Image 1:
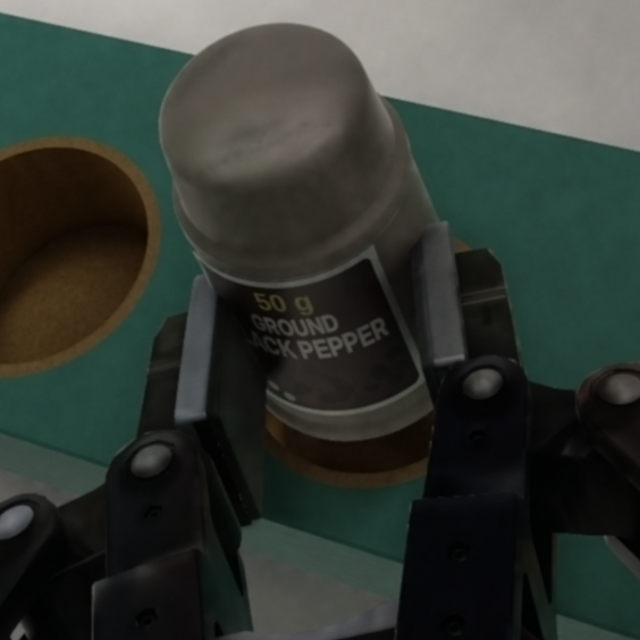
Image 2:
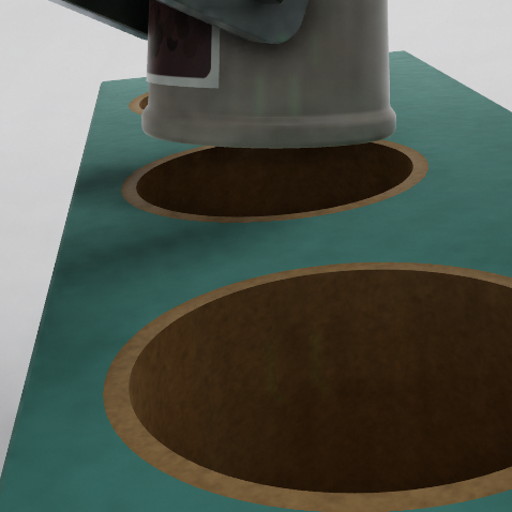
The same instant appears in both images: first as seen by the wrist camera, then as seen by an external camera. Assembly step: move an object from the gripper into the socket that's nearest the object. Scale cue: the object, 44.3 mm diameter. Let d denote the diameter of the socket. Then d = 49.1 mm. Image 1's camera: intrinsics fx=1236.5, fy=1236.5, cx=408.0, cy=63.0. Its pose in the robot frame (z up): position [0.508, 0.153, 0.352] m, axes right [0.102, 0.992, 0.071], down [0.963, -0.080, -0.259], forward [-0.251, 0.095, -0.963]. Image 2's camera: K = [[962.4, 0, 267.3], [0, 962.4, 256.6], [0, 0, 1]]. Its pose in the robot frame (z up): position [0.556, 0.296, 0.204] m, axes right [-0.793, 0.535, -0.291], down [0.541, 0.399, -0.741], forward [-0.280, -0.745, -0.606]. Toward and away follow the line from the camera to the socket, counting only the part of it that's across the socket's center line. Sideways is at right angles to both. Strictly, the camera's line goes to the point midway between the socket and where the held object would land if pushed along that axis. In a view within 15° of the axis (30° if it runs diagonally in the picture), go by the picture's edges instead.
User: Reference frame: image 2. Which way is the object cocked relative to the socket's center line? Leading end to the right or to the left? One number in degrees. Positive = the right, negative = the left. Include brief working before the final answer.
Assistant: Leading end at [268, 133]
10 mm back along its center line: [269, 75]
If it were straight, that would be at [264, 76]
The difference has a component of 5.7 px to the right
At about 5.8 px/mm, that's 5.7 / 5.8 = 1.0 mm
Its tail end leans asin(1.0 / 10) = 6° that way, so its leading end points to the left
Answer: -6
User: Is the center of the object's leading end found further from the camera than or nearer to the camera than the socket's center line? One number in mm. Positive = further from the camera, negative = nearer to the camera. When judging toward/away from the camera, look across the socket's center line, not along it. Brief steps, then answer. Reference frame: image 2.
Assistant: Image 2: leading end at [268, 133], socket at [273, 172]
Image 1: leading end at [360, 330], socket at [369, 343]
Let g be the gap along the axis, d the offset away from image 2's camera, and s the offset to the right in image 2
s ≈ -0.3 mm
In image 2 it looks 6.8 mm out along the axis: 0.96 g + 0.27 d = 6.8
In image 1 it looks -0.6 mm across the axis (right is positive): -0.7 d + 0.71 s = -0.6
Solving: g = 6.9 mm, d = 0.6 mm
Answer: 0.6
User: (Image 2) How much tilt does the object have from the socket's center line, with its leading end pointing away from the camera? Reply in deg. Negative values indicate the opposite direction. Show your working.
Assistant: If it were straight, the object would be seen about 77° from end-on
It's seen about 83° from end-on
Its tail end leans 83 - 77 = 6° further from the camera, so its leading end points nearer to the camera
Answer: -6
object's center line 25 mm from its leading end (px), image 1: [329, 256]
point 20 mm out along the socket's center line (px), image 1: [352, 301]
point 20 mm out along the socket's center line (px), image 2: [264, 59]
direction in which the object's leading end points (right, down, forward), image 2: [-0.02, 0.97, 0.24]
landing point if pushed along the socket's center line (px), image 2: [271, 171]
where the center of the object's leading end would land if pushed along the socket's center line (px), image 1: [366, 343]
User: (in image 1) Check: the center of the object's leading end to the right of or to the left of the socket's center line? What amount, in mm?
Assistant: left, 0.6 mm
